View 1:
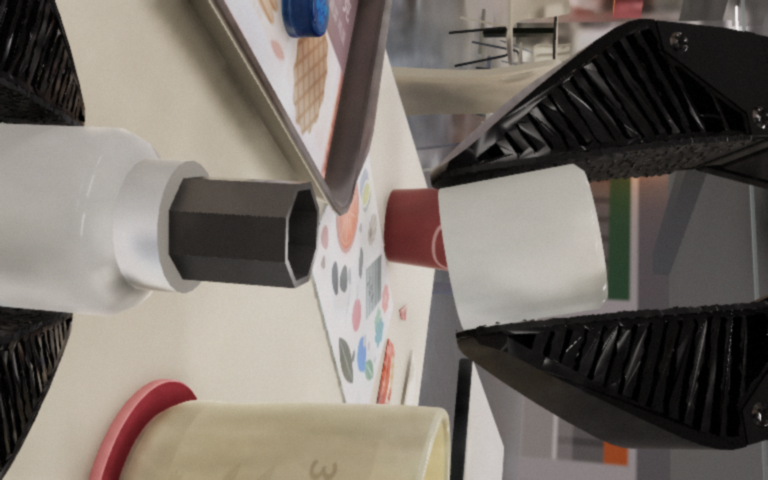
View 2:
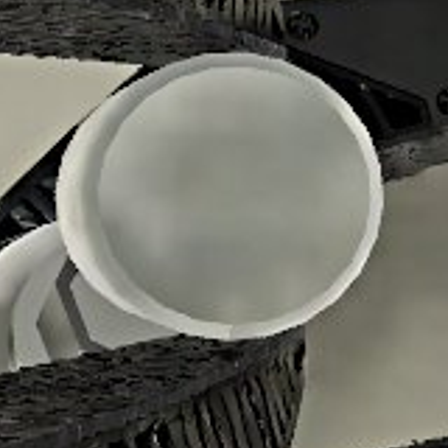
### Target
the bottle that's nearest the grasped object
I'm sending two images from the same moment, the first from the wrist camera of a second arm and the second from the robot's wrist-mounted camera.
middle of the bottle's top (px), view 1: [303, 234]
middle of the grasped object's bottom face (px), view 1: [452, 259]
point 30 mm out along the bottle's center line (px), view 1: [454, 244]
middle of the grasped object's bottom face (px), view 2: [197, 198]
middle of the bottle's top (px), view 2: [156, 286]
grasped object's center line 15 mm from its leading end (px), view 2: [219, 196]
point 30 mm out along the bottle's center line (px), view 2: [198, 224]
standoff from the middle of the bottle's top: 30.0 mm
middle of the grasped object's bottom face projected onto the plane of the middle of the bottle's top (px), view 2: [155, 262]
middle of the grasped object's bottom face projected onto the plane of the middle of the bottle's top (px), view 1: [301, 249]
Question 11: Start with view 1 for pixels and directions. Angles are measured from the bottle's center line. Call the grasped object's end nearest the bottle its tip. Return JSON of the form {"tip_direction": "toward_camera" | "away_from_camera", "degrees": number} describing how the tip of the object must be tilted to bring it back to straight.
{"tip_direction": "away_from_camera", "degrees": 4}
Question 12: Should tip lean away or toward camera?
away
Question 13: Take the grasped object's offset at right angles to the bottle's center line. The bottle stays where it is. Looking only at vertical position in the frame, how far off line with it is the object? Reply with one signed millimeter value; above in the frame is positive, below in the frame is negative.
-2.9 mm
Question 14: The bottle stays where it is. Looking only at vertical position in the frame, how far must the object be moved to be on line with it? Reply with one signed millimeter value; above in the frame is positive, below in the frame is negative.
+2.9 mm
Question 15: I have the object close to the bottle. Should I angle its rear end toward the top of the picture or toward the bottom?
Bottom
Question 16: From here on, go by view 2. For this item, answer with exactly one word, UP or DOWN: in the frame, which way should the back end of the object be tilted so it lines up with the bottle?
UP
